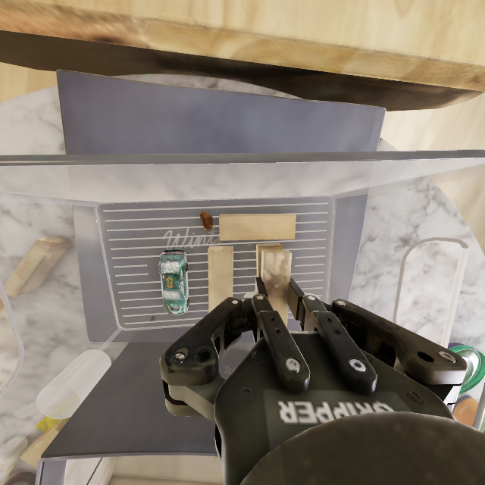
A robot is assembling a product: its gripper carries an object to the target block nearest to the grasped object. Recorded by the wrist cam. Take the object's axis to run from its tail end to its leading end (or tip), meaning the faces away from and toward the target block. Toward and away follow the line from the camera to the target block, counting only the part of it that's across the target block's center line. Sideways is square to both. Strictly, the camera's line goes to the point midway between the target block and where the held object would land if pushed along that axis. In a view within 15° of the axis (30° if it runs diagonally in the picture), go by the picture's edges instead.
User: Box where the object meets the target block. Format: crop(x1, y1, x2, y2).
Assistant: crop(170, 200, 320, 350)
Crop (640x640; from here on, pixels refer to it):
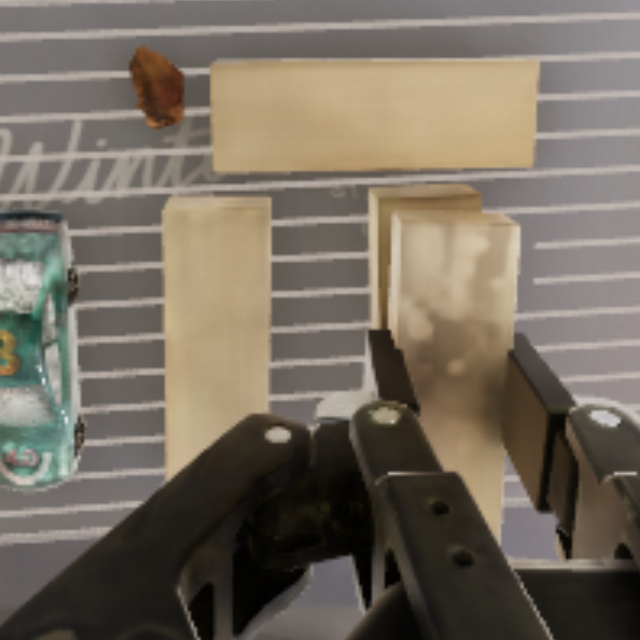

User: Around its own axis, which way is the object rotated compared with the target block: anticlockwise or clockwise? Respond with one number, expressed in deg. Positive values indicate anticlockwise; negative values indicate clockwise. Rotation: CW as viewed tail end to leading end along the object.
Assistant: -4

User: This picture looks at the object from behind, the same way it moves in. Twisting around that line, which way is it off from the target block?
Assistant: Clockwise.

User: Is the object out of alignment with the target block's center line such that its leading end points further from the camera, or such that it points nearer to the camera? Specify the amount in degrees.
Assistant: further, 4 deg

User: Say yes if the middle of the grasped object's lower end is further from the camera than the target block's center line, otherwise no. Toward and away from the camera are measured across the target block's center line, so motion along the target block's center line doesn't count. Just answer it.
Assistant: yes

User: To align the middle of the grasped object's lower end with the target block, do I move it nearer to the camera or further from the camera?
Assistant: nearer
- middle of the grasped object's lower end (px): (439, 367)
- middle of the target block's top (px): (430, 346)
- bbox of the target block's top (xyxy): [375, 192, 484, 489]
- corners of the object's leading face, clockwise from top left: (392, 209), (501, 212), (483, 515), (380, 514)
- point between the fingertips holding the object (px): (441, 369)
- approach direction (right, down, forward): [-0.06, -0.19, 0.98]
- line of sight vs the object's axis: 25 deg
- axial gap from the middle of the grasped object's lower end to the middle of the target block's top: 6.4 mm
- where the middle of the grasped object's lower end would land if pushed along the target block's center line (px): (433, 355)
